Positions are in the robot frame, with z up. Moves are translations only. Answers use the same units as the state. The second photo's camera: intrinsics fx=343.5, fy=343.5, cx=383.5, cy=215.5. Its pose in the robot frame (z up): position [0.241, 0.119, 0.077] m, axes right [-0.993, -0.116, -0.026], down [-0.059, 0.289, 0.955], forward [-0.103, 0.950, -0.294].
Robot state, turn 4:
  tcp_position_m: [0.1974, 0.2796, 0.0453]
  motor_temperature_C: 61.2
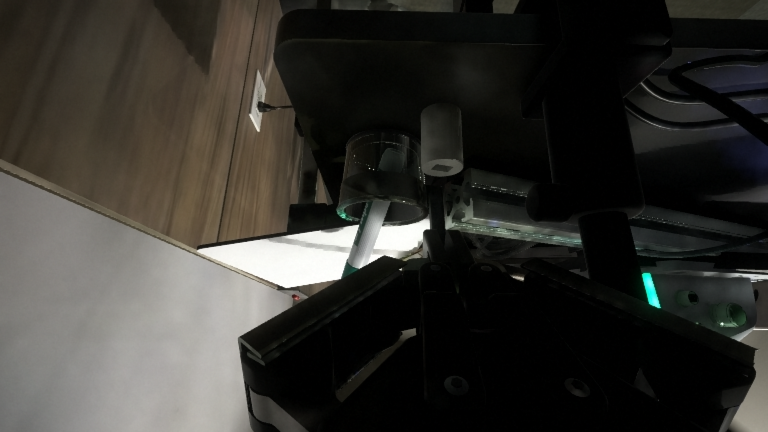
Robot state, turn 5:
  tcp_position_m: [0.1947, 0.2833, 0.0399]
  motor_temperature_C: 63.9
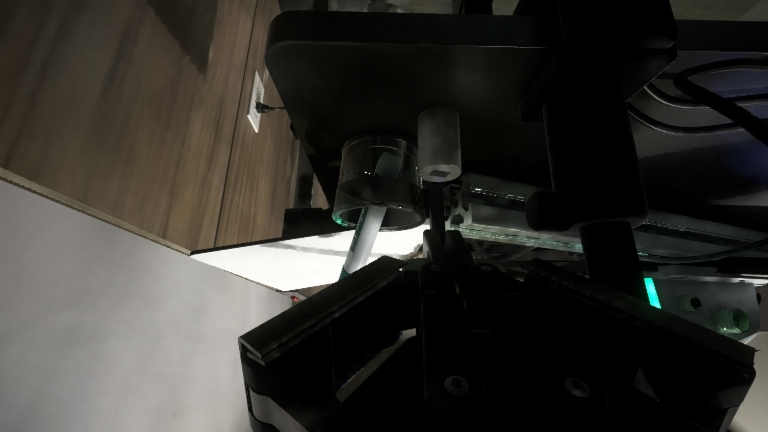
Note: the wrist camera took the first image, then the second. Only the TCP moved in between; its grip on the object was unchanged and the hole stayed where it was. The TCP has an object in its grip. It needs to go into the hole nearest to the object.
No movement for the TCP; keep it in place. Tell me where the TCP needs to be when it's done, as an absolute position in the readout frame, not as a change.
[0.1947, 0.2833, 0.0399]
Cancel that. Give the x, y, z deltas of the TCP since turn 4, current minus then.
[-0.0027, 0.0037, -0.0054]
